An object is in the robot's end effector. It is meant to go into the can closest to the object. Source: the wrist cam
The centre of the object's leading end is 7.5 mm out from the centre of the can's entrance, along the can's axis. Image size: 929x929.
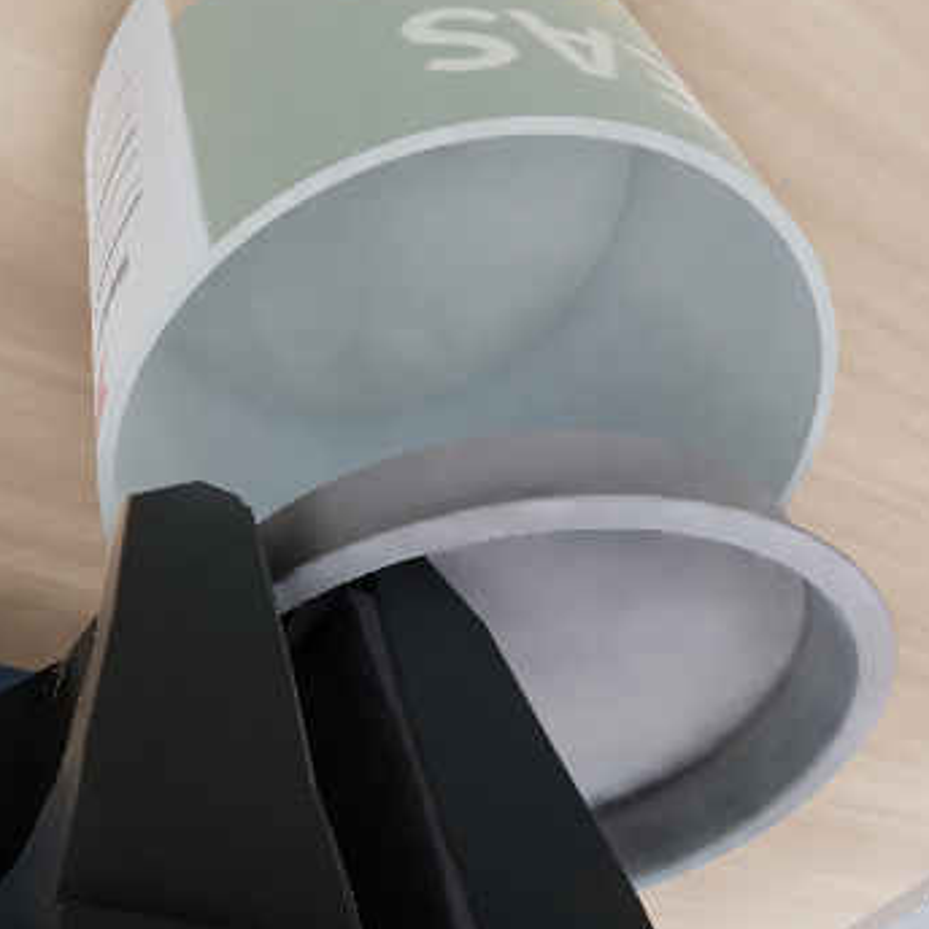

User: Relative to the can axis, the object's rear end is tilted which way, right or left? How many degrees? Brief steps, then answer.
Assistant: Leading end at (481, 672)
10 mm back along its center line: (502, 763)
If it were straight, that would be at (507, 758)
The difference has a component of 6.7 px left
At about 11.53 px/mm, that's 6.7 / 11.53 = 0.6 mm
Its rear end leans asin(0.6 / 10) = 3° that way, so its leading end points right
Answer: left, 3°
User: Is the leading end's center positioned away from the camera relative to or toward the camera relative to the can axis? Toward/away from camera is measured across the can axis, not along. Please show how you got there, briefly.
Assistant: Leading end at (481, 672), can at (469, 481)
Gap along the axis ≈ 7.5 mm
Pushed straight in, it lands at (462, 613)
Its miss has a component of 122.8 px away from the camera
Scale that way ≈ 7.54 px/mm
Offset = 122.8 / 7.54 = 16.3 mm
Answer: away
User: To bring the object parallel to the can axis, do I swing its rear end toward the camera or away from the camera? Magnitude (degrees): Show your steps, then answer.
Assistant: If it were straight, the object would be seen about 52° from end-on
It's seen about 55° from end-on
Its rear end leans 55 - 52 = 3° away from the camera, so its leading end points toward the camera
Answer: toward, 3°
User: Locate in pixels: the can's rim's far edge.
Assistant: (531, 684)
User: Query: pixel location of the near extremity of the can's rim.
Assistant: (373, 163)
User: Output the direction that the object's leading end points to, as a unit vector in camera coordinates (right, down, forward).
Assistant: [-0.10, -0.79, 0.60]
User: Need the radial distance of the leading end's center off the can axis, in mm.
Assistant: 16.9 mm
